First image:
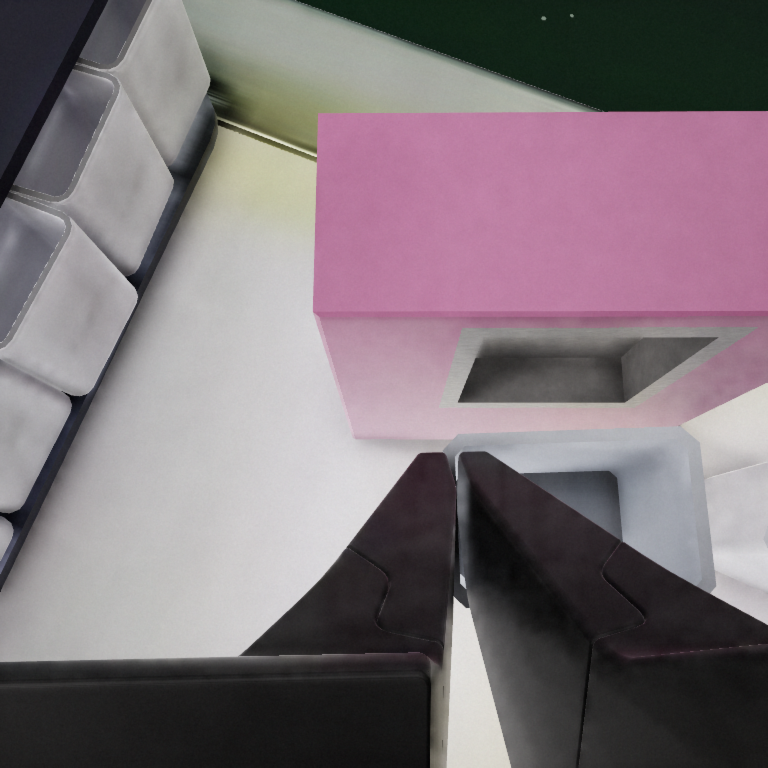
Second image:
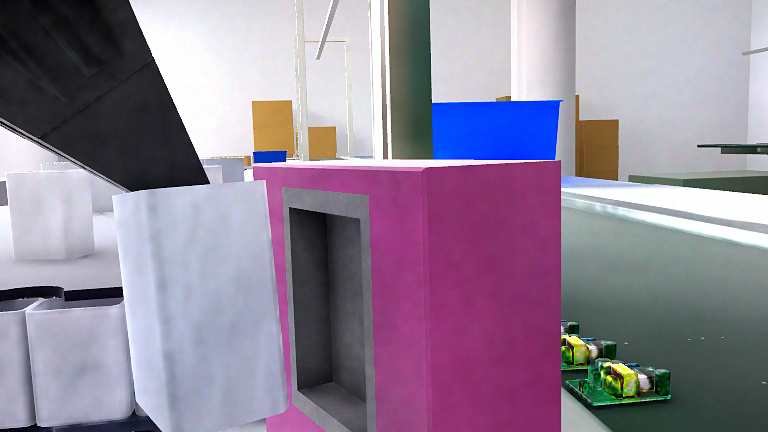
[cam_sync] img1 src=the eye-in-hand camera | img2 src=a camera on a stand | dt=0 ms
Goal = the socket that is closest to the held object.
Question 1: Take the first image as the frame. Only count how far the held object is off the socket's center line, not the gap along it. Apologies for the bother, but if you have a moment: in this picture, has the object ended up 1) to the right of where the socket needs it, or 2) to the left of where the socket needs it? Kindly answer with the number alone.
2

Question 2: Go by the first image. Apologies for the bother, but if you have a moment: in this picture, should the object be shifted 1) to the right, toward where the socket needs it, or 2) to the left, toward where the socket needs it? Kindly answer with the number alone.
1

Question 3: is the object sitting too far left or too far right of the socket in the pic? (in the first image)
too far left

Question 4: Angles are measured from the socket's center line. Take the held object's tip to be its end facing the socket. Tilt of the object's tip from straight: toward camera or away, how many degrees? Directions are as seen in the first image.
Toward, 2°

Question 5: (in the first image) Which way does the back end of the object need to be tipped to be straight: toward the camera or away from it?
The back end needs to be tipped toward the camera.

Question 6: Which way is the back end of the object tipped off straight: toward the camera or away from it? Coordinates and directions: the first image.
The back end is tipped away from the camera.

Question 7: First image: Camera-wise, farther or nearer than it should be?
Nearer

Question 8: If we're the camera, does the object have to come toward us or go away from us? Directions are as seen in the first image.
away from us
